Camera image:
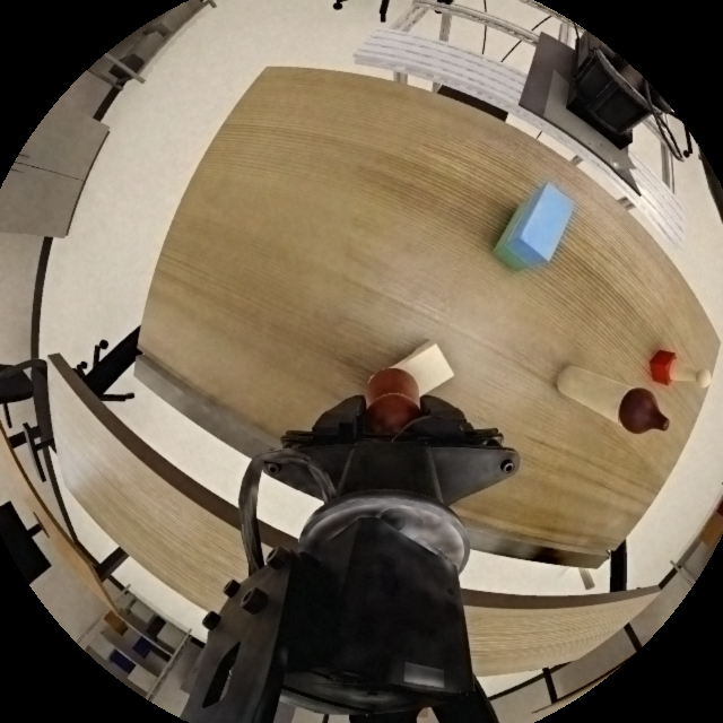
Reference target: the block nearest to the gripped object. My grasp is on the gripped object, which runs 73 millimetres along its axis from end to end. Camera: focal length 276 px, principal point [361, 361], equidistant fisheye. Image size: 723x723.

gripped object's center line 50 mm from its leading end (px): [393, 418]

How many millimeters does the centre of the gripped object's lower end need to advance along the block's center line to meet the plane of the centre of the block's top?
Unclear from nearly end-on: about 0 to 12 mm. A look from the side would settle it.
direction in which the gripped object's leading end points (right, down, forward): [0.10, -0.16, 0.98]

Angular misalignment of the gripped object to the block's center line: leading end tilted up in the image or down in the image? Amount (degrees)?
0°

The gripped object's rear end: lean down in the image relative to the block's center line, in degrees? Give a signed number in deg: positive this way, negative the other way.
0
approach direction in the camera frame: [0.11, -0.17, 0.98]
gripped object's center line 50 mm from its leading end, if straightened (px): [392, 418]
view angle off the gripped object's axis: 16°
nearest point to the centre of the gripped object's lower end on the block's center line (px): [412, 383]
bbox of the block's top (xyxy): [367, 342, 455, 416]
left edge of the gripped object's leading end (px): [366, 392]
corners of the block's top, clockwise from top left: [367, 385], [435, 342], [455, 375], [387, 416]
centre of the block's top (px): [411, 380]

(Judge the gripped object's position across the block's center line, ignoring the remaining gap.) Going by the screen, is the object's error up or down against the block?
The error is down on the screen.

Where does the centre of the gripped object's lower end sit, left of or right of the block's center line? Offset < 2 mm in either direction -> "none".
left
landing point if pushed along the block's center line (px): [392, 390]
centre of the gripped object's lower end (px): [392, 393]
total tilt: 1°
